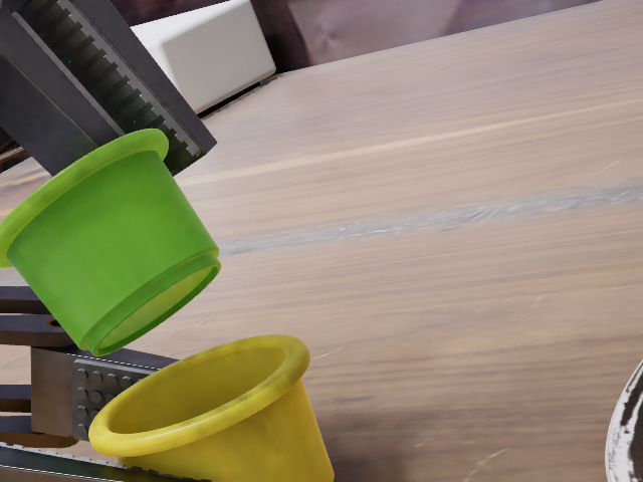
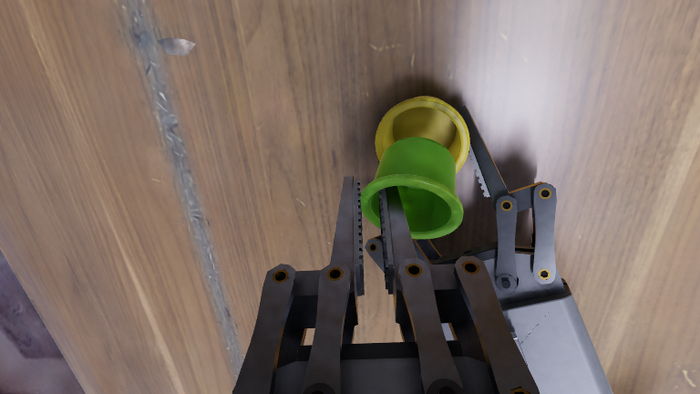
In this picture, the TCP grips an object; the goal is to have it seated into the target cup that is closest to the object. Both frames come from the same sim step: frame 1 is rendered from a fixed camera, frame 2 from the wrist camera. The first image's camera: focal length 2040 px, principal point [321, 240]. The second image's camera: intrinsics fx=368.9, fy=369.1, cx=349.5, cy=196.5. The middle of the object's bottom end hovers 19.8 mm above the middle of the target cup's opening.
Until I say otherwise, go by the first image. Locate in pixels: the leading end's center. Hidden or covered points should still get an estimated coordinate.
[158, 310]

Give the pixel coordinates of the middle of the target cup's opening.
[196, 386]

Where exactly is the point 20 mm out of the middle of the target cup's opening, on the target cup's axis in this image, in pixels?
[163, 309]

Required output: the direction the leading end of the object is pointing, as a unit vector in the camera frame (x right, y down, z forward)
[0.59, 0.80, -0.14]

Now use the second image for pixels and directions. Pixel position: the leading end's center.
[418, 161]

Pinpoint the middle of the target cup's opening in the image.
[420, 145]

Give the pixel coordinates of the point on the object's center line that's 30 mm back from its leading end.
[410, 205]

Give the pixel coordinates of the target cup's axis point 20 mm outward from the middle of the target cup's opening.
[418, 158]

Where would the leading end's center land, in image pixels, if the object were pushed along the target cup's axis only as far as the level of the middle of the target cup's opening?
[420, 148]

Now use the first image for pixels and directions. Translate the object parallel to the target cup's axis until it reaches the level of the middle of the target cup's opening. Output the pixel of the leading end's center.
[191, 386]

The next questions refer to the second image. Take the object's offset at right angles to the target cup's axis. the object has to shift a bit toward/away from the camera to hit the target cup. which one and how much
toward, 1.8 mm

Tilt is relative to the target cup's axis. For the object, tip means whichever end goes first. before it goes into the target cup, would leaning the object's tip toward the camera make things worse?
yes

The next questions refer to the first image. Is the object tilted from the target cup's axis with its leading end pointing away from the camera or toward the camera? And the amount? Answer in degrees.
Toward, 23°

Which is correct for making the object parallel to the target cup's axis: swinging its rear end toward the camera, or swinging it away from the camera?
Toward
